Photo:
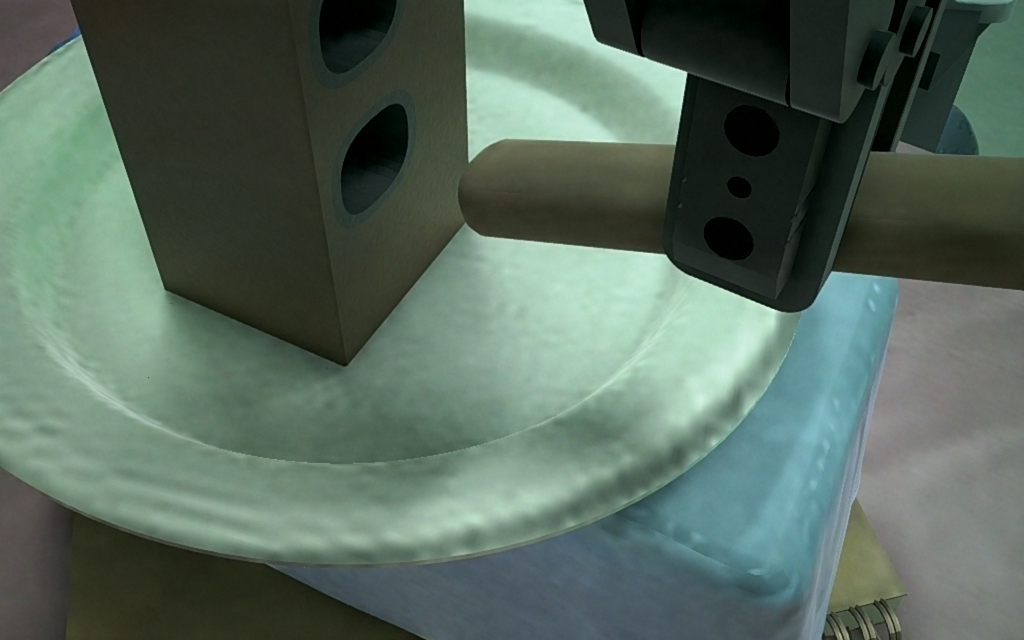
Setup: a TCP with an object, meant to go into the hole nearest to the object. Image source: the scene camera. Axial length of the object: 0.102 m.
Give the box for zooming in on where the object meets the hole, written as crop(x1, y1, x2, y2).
crop(300, 0, 720, 420)
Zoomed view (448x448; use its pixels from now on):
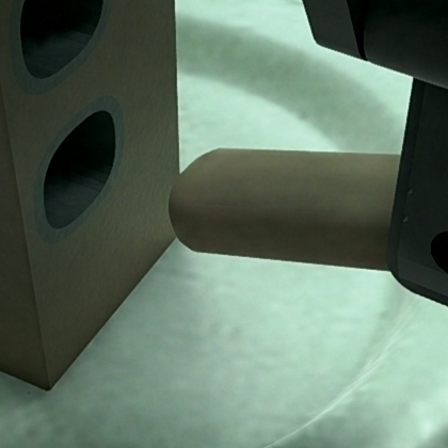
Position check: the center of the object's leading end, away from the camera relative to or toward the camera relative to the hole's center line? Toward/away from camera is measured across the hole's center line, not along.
Toward
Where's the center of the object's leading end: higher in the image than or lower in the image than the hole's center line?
Higher
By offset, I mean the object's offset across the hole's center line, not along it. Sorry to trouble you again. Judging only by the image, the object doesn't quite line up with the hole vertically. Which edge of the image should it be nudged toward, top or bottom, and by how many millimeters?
Bottom, 2 mm
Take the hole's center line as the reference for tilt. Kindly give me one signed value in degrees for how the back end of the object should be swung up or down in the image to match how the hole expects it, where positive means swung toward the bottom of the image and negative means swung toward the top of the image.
+12°
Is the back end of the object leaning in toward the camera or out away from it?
toward
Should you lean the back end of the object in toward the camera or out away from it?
away
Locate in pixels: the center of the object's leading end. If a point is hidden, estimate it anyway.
(200, 199)
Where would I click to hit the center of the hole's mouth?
(81, 169)
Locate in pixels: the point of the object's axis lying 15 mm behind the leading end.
(281, 204)
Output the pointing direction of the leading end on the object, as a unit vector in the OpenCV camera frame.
[-0.81, -0.12, 0.57]
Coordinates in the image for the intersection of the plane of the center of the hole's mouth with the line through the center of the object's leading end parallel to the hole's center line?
(81, 157)
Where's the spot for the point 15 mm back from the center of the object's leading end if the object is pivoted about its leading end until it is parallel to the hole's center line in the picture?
(286, 229)
